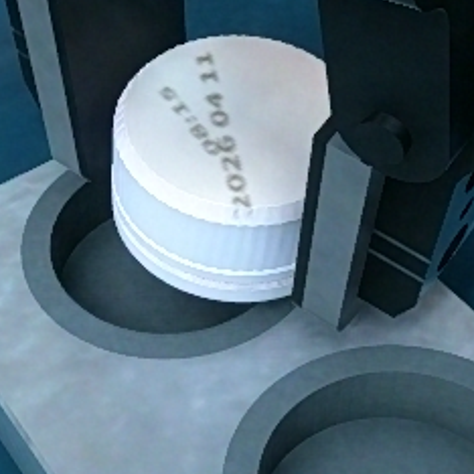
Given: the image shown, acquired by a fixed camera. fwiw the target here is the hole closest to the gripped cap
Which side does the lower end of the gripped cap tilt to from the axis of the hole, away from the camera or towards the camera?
Away
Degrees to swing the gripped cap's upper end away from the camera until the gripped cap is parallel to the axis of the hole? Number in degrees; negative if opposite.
4
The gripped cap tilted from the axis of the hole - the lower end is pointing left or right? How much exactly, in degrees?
5° left
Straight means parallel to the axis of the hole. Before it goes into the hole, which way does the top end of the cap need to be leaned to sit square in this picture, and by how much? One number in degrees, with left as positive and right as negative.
5°
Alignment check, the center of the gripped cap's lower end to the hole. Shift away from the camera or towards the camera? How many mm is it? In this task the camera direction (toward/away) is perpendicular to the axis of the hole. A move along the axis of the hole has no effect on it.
0.8 mm towards
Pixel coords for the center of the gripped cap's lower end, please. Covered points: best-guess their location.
[233, 204]
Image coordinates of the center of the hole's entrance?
[170, 237]
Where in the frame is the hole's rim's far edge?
[169, 153]
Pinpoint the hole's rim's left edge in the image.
[49, 242]
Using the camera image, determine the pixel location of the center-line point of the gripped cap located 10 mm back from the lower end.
[241, 154]
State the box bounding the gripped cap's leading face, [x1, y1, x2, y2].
[112, 117, 355, 303]
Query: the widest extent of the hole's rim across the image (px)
243
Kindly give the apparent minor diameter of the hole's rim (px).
179
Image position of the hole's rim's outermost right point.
[293, 232]
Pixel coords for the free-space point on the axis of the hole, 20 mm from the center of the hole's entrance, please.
[163, 131]
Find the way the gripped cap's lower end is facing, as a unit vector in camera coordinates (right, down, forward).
[0.01, 0.59, 0.81]
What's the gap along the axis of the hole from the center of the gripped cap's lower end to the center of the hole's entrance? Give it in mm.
5.3 mm
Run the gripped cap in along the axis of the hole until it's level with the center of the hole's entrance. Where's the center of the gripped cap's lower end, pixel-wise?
[233, 230]
